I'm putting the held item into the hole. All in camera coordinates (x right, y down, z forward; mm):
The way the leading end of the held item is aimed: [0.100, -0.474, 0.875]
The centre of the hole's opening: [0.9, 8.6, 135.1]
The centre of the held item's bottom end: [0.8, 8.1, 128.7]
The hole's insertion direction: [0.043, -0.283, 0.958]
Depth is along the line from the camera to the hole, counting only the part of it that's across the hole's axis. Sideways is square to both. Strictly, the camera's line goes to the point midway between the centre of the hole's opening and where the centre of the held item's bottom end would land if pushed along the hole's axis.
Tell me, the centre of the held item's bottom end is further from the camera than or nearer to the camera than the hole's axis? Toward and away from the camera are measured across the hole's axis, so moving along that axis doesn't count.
Nearer
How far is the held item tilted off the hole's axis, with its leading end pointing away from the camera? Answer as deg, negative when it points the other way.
-12
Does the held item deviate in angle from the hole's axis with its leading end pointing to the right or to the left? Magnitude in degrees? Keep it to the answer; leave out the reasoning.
Right, 2°
